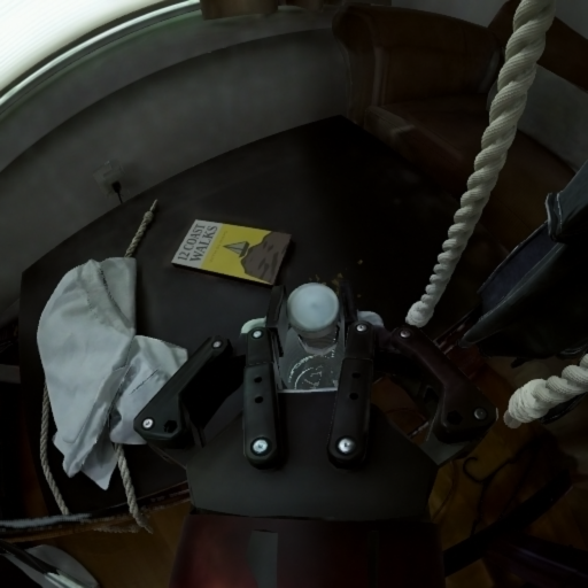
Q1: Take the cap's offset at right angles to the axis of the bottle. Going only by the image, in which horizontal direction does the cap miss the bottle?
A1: Leftward
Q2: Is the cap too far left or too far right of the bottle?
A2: left
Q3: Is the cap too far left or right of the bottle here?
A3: left
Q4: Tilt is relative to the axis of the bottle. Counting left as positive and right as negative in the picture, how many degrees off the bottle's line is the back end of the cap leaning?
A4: 5°
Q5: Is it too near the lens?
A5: No
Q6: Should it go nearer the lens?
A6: Yes
